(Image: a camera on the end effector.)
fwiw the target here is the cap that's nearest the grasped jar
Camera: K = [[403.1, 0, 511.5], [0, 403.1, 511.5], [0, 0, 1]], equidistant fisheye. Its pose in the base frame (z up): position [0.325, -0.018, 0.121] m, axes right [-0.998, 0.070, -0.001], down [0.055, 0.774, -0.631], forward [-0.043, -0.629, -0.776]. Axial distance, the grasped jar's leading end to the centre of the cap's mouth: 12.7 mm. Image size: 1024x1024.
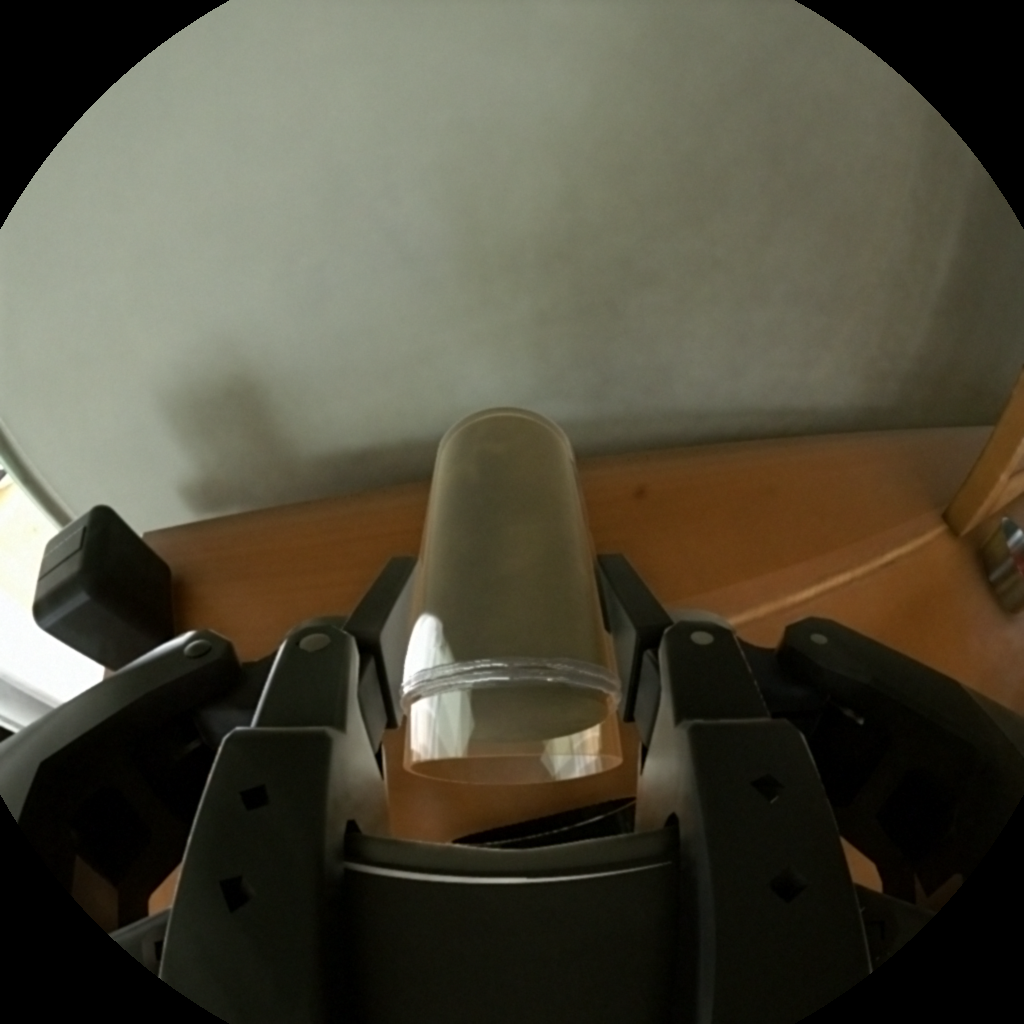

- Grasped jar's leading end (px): (513, 773)
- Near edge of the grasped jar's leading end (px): (508, 754)
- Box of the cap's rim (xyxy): [450, 796, 636, 844]
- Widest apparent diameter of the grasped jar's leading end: 220 px
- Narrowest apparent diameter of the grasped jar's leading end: 30 px
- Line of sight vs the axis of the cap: 85 degrees
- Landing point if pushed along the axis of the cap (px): (529, 836)
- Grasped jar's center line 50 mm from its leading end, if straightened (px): (464, 553)

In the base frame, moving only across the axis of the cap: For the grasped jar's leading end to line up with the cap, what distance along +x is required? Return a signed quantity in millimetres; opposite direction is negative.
-4.2

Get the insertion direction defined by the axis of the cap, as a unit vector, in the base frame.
[-0.16, 0.99, 0.01]

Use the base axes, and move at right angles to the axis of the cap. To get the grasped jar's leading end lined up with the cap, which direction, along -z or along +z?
-z

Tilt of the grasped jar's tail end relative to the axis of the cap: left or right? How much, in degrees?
Right, 11 degrees

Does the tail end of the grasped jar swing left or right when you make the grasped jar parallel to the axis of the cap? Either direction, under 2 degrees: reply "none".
Left

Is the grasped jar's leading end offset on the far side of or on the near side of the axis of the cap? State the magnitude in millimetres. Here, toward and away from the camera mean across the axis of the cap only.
Can't tell exactly from this view: probably between 27.0 mm to the near side and 15.0 mm to the near side. A closer look or another angle would help.

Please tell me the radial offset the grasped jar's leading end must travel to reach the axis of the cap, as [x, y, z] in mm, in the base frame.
[-4.2, -0.4, -20.3]

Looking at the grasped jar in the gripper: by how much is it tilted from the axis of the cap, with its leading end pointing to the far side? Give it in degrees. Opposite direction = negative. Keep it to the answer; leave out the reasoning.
-6
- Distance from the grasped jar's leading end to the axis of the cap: 20.7 mm
